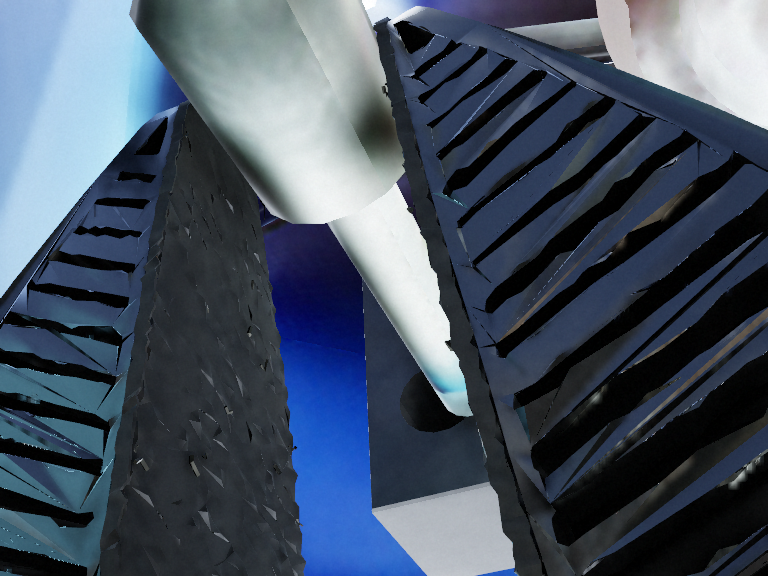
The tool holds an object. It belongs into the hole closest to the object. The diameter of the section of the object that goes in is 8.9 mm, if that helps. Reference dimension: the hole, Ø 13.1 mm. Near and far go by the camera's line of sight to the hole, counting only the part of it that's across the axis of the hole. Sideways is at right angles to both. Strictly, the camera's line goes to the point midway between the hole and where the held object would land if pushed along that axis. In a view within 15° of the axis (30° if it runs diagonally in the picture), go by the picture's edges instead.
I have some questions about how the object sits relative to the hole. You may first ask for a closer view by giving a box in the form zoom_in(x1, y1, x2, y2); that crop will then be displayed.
zoom_in(360, 190, 640, 470)
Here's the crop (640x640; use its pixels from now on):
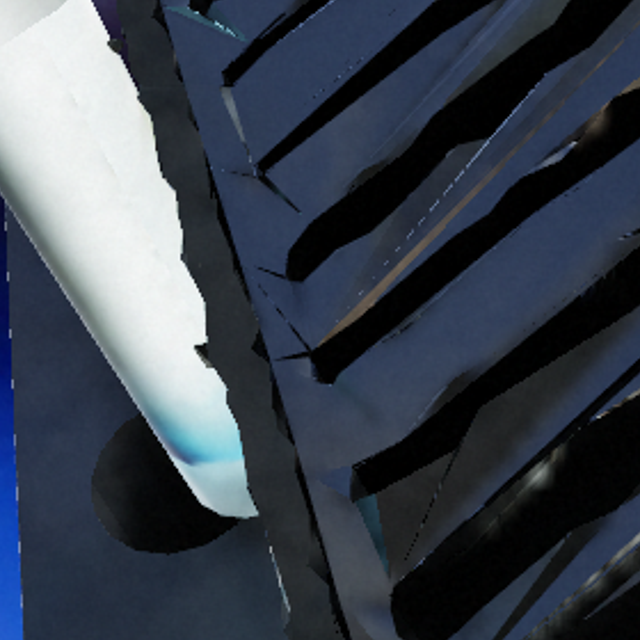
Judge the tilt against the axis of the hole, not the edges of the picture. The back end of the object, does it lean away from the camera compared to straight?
No
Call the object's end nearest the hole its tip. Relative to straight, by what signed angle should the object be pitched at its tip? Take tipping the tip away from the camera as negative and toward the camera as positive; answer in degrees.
+5°
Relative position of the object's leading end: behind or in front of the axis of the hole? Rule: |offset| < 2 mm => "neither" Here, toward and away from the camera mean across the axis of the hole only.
in front
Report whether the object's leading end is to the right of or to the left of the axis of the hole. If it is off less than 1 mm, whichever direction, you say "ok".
right
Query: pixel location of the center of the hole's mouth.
(177,472)
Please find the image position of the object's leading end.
(248,459)
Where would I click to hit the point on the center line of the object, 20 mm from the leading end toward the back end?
(159,304)
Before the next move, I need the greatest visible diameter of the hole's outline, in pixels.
183
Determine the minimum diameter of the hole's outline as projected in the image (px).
146
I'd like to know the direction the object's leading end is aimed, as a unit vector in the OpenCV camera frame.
[0.35, 0.57, 0.74]
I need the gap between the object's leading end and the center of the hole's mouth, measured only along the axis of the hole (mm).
2.7
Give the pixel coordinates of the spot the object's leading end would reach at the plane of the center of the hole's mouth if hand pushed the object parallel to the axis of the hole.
(258,479)
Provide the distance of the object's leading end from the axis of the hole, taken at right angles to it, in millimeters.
6.2
